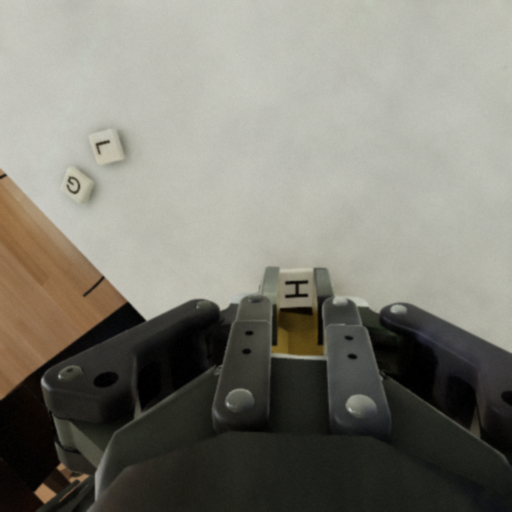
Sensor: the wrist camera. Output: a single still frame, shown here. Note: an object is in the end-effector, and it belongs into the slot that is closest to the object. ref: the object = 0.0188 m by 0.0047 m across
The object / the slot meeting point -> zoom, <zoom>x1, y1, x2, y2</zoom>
<zoom>240, 230, 340, 330</zoom>
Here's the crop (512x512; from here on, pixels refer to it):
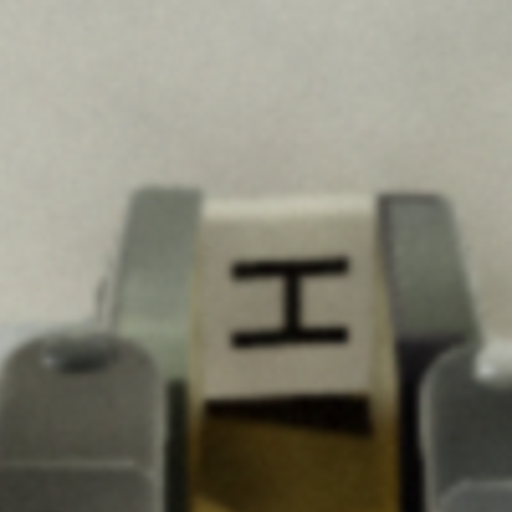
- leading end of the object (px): [288, 387]
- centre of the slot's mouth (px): [295, 407]
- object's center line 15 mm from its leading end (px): [289, 243]
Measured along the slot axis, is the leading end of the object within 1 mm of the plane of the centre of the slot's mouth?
yes
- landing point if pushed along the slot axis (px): [288, 391]
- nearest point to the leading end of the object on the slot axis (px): [295, 402]
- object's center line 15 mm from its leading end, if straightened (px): [293, 243]
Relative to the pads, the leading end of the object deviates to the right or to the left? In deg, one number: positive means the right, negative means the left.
0.1
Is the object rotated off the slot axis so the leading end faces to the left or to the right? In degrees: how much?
right, 1.2 deg
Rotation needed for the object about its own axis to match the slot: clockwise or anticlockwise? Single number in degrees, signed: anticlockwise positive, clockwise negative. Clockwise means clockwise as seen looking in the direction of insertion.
-19.8
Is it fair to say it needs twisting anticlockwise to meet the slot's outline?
No
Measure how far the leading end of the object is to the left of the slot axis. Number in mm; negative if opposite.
0.7
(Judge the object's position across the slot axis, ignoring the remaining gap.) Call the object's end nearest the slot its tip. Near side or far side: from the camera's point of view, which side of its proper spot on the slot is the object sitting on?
Far side
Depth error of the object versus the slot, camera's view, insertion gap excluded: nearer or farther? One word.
farther
